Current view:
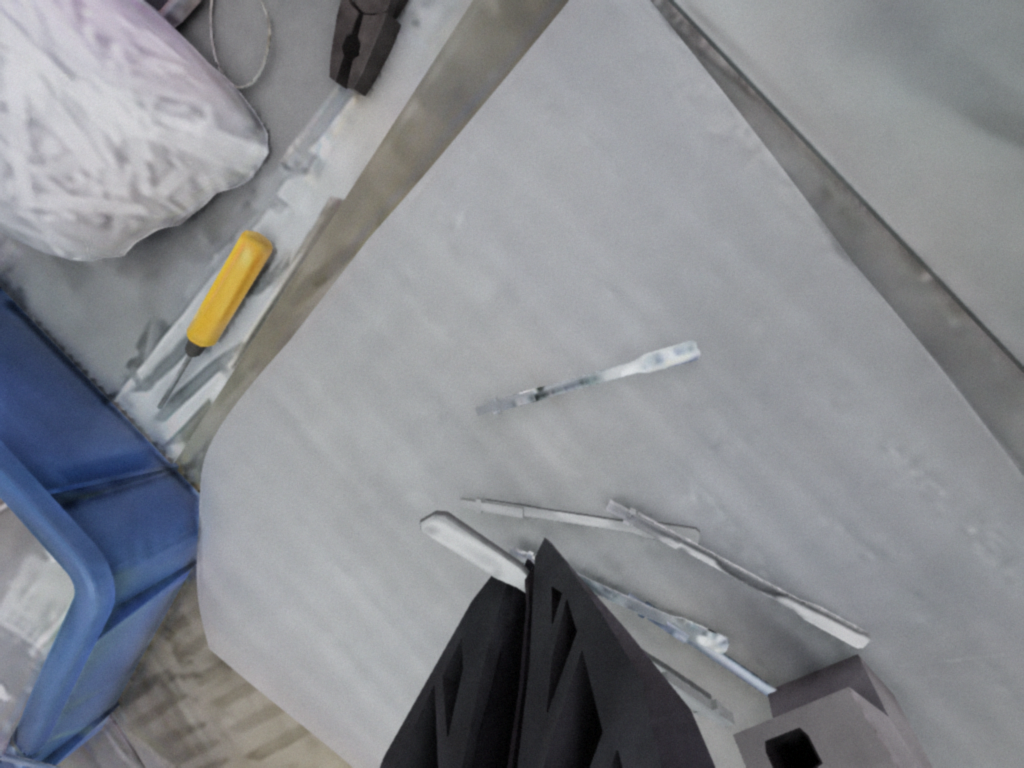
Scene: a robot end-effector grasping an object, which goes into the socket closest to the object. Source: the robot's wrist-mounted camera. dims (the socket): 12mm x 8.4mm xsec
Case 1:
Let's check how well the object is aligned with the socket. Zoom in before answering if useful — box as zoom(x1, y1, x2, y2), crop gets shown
zoom(620, 538, 850, 768)
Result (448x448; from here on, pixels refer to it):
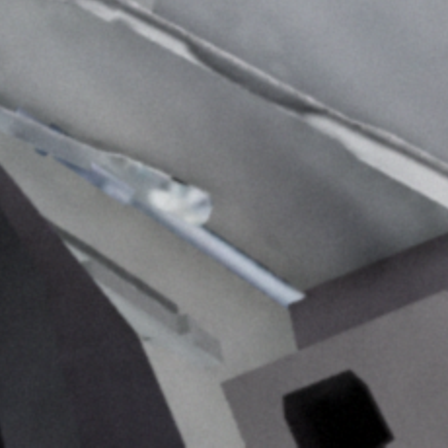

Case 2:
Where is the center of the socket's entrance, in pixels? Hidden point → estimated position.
(333, 420)

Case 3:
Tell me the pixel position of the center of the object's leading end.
(208, 354)

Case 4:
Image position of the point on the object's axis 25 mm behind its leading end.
(103, 285)

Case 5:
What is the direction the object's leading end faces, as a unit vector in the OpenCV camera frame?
[0.70, 0.61, 0.37]

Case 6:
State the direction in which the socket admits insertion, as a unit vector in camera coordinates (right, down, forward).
[0.68, 0.56, 0.46]

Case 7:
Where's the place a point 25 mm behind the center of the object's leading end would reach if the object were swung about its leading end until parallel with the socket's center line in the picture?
(112, 306)

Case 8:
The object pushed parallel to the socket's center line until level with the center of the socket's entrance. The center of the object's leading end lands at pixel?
(295, 397)

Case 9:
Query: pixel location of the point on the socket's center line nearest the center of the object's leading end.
(248, 377)

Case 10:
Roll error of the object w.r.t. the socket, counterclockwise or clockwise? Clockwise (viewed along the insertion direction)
Clockwise

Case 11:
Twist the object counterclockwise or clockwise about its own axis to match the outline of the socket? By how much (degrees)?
Counterclockwise, 12°

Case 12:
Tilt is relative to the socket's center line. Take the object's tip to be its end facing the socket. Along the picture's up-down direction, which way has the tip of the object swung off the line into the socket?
Downward

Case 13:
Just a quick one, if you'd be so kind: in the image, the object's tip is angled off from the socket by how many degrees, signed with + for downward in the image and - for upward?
+4°

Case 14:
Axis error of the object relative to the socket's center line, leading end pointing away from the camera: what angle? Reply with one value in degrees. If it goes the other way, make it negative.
-4

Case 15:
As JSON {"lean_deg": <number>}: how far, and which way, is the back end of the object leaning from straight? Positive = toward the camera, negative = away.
{"lean_deg": -4}

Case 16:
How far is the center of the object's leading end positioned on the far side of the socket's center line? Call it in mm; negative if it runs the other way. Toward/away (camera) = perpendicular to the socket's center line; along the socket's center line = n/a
5.4

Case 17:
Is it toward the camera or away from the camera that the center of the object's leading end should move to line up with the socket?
Toward
